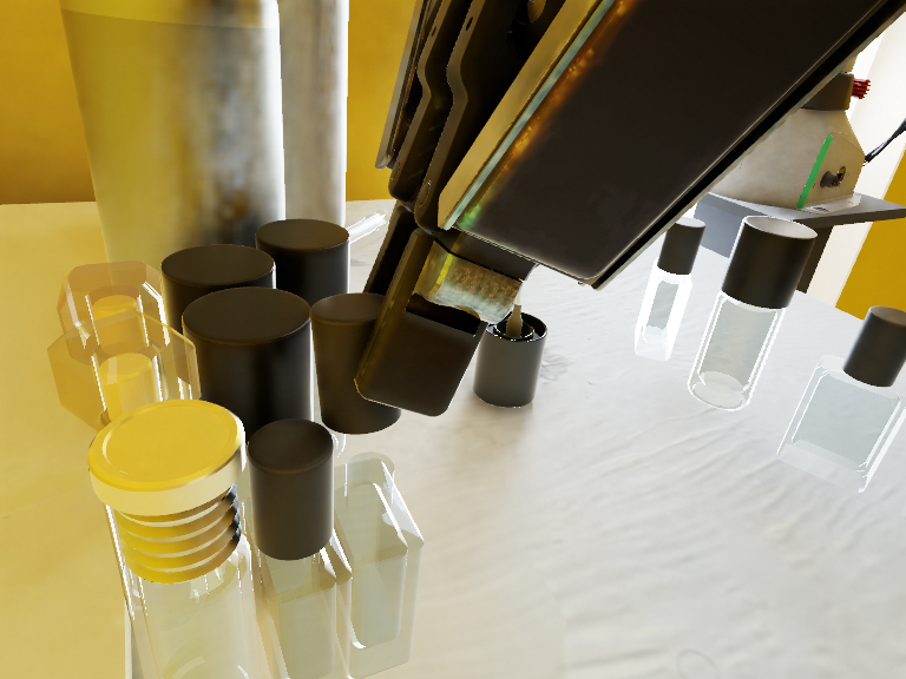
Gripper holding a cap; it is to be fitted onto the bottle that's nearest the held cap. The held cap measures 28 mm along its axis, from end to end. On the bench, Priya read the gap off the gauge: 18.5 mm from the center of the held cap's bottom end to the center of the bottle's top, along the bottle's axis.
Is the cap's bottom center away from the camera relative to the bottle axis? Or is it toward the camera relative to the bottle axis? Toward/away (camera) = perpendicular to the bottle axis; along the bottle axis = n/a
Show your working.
Bottom at [361, 412], bottle at [370, 467]
Gap along the axis ≈ 18.5 mm
Pushed straight on, it lands at [359, 471]
Its miss has a component of 4.2 px toward the camera
Scale that way ≈ 2.63 px/mm
Offset = 4.2 / 2.63 = 1.6 mm
Answer: toward
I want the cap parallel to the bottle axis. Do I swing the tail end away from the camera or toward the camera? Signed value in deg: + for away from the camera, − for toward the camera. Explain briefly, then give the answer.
Bottom at [361, 412]
20 mm back along its center line: [355, 336]
If it were straight, that would be at [364, 340]
The difference has a component of 4.2 px away from the camera
At about 2.17 px/mm, that's 4.2 / 2.17 = 1.9 mm
Its tail end leans asin(1.9 / 20) = 5° that way, so its bottom points toward the camera
Answer: -5
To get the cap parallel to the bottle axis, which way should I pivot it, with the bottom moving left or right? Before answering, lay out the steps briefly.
Bottom at [361, 412]
20 mm back along its center line: [355, 336]
If it were straight, that would be at [364, 340]
The difference has a component of 8.6 px left
At about 4.48 px/mm, that's 8.6 / 4.48 = 1.9 mm
Its tail end leans asin(1.9 / 20) = 5° that way, so its bottom points right
Answer: left
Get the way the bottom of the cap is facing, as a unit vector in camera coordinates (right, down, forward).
[0.01, 0.91, 0.41]
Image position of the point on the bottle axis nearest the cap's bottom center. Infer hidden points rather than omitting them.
[372, 409]
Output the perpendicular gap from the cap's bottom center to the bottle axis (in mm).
3.0
